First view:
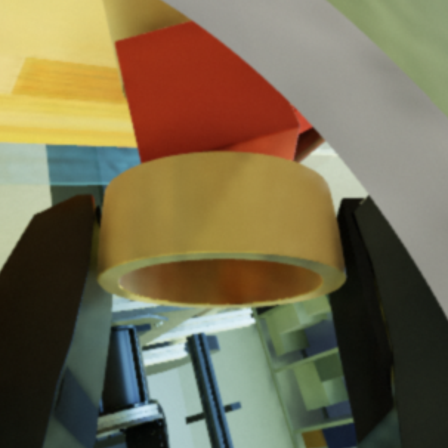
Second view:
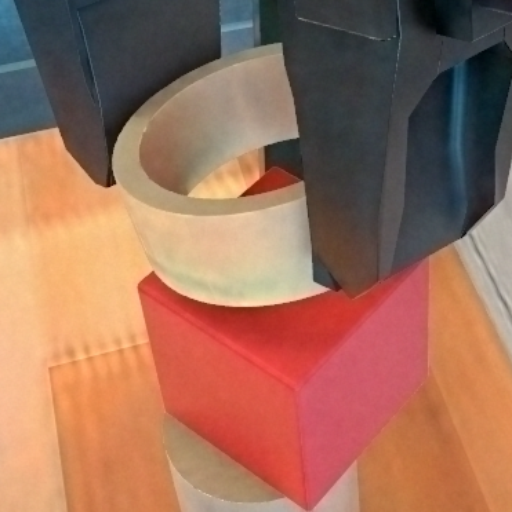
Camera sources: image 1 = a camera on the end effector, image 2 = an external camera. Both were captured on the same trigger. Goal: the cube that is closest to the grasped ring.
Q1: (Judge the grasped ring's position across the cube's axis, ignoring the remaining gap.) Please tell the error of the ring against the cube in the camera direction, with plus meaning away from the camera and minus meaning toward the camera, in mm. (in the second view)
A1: +6 mm
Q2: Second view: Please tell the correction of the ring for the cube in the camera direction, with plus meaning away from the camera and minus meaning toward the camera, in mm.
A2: -6 mm
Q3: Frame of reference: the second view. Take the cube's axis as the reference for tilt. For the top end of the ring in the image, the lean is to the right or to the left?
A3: left
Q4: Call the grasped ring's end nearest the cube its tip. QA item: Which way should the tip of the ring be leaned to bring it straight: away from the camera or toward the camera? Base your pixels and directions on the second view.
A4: The tip should be leaned 11° away from the camera.
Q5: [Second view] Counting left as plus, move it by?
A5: 1 mm
